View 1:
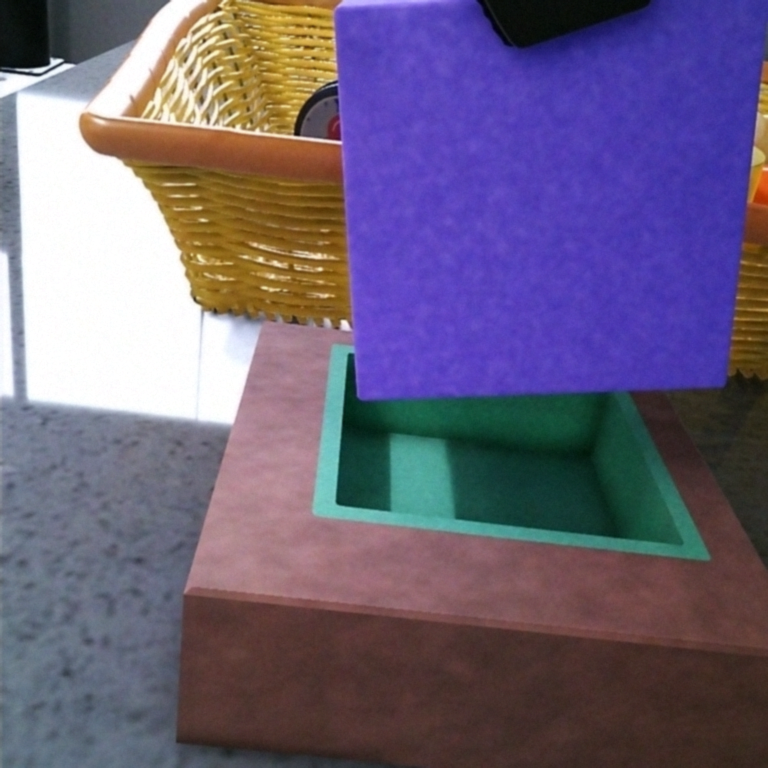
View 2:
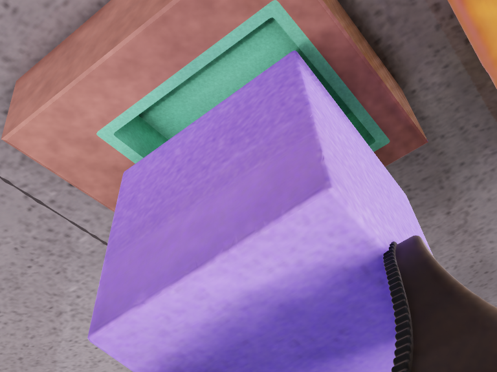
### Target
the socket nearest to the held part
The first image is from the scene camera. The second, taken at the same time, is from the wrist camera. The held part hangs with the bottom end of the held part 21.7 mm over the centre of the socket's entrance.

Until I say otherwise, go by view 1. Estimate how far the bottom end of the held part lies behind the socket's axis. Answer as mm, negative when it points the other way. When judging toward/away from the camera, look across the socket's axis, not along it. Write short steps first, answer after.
View 1: leading end at [519, 330], socket at [494, 436]
View 2: leading end at [268, 184], socket at [250, 137]
Let g be the gap along the axis, d the offset away from view 1's camera, and s the offset to the right in view 1
s ≈ 0.4 mm
In view 1 it looks 20.4 mm out along the axis: 0.88 g + 0.48 d = 20.4
In view 2 it looks 2.9 mm across the axis (right is positive): 0.96 d + 0.29 s = 2.9
Solving: g = 21.6 mm, d = 2.9 mm
Answer: 2.9
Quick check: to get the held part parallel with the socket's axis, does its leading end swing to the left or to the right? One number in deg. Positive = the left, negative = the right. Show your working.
Leading end at [519, 330]
30 mm back along its center line: [521, 171]
If it were straight, that would be at [553, 174]
The difference has a component of 32.5 px to the left
At about 5.75 px/mm, that's 32.5 / 5.75 = 5.7 mm
Its back end leans asin(5.7 / 30) = 11° that way, so its leading end points to the right
Answer: 11
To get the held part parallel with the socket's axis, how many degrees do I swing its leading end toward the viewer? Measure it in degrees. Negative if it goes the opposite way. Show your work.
If it were straight, the held part would be seen about 68° from end-on
It's seen about 69° from end-on
Its back end leans 69 - 68 = 1° away from the viewer, so its leading end points toward the viewer
Answer: -1
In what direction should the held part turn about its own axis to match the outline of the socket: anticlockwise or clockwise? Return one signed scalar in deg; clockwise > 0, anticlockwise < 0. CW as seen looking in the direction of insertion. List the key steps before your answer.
Across its leading end, its midline runs from [362, 337] to [677, 324]
Matched to the socket, that would run from [362, 337] to [677, 323]
So it's rolled about 1° clockwise
Answer: -1
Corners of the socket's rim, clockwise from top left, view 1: [347, 352], [611, 385], [685, 545], [334, 505]
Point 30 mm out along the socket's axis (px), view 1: [524, 294]
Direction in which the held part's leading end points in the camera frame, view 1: [0.05, 0.91, 0.41]
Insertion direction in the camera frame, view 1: [-0.13, 0.88, 0.45]
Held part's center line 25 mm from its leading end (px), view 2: [276, 240]
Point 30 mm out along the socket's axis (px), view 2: [263, 207]
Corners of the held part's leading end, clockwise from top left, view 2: [121, 172], [294, 47], [407, 195], [249, 287]
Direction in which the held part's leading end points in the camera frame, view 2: [-0.05, -0.58, 0.81]
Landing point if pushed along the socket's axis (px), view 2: [259, 135]
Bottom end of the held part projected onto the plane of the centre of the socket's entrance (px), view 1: [497, 429]
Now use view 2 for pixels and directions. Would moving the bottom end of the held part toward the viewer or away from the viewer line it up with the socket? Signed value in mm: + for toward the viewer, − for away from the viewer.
-0.4
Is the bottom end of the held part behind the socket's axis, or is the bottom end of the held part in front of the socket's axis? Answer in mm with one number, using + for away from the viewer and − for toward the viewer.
-0.4
